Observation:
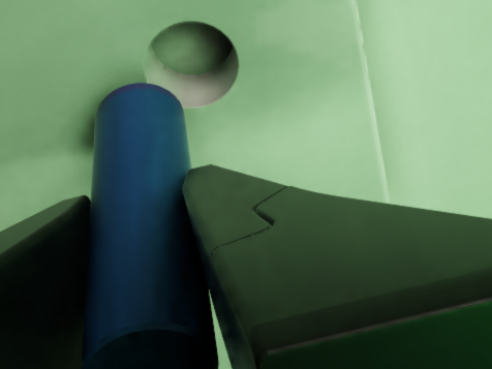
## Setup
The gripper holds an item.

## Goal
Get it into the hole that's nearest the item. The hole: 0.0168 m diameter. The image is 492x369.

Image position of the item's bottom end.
(140, 118)
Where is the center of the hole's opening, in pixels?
(191, 65)
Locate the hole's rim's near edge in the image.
(196, 22)
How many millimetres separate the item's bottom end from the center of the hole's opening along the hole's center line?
2.2 mm
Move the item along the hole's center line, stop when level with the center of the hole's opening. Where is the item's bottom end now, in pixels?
(141, 113)
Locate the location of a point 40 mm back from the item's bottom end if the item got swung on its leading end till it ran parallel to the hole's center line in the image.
(112, 276)
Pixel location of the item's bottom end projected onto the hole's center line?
(190, 71)
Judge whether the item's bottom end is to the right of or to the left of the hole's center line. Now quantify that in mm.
left, 8.1 mm
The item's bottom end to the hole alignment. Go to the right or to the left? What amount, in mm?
right, 8.1 mm
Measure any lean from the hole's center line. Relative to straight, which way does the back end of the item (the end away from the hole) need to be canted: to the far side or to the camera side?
Camera side
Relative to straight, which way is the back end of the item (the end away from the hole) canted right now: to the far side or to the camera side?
Far side
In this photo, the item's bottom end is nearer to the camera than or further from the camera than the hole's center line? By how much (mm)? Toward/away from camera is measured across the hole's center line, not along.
further, 10.5 mm
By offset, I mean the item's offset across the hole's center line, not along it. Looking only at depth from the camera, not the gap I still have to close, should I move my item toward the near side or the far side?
Toward the near side.
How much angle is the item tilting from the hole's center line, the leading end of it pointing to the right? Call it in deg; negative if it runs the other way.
-6.7
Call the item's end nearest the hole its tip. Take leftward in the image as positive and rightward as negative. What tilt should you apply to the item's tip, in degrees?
-6.7°
